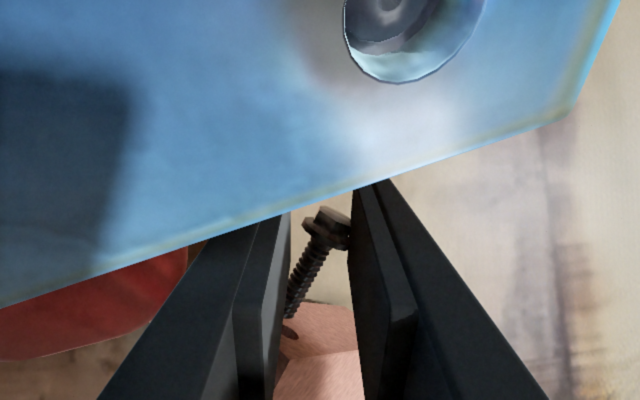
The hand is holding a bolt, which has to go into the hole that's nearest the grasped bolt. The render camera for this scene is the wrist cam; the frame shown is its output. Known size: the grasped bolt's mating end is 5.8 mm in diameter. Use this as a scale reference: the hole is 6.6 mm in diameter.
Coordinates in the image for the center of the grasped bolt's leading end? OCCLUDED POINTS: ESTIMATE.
(282, 312)
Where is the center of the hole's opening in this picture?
(286, 331)
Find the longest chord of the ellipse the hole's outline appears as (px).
27 px
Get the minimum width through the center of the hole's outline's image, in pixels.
10 px
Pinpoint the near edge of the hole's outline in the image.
(284, 336)
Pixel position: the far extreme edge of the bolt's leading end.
(285, 307)
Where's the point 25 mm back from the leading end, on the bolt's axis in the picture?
(330, 225)
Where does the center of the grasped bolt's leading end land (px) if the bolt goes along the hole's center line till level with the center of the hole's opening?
(277, 322)
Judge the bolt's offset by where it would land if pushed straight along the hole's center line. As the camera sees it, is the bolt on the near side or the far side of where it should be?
the far side
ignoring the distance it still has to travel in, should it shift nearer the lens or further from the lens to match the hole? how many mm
nearer the lens, 1.9 mm
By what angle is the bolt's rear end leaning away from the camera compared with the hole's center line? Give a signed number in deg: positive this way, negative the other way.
-13
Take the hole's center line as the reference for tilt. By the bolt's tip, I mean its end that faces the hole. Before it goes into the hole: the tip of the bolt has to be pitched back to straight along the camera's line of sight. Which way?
Toward the lens
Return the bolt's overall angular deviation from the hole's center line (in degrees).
13°
